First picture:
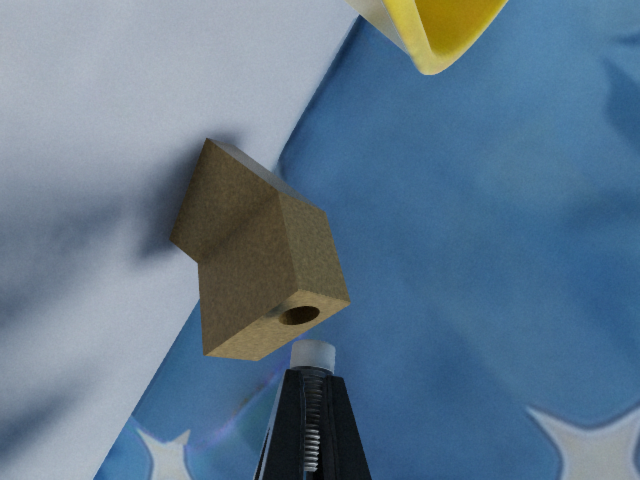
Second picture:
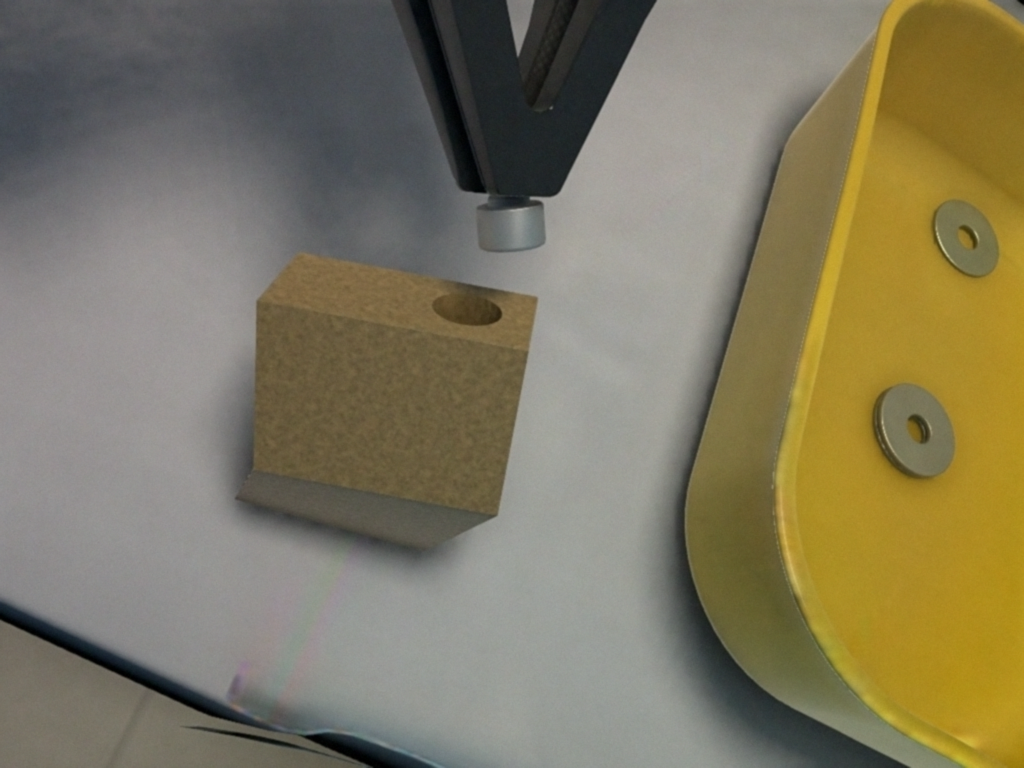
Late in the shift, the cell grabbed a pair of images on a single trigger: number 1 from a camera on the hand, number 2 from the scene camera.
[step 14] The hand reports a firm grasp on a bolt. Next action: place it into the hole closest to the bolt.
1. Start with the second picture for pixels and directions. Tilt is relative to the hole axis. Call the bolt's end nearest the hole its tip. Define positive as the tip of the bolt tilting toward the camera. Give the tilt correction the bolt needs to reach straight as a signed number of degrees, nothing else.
-11
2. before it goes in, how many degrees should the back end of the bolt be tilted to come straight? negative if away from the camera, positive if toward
+11°
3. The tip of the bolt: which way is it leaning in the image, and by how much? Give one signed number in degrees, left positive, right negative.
-14°
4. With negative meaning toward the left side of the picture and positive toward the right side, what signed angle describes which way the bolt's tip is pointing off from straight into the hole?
+14°
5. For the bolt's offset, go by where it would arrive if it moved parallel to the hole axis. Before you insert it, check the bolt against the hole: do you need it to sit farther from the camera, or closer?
Closer
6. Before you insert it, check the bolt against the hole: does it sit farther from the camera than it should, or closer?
Farther
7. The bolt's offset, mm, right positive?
7 mm
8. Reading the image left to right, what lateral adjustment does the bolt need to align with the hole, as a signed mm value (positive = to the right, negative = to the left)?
-7 mm
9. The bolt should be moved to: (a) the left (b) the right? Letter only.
a
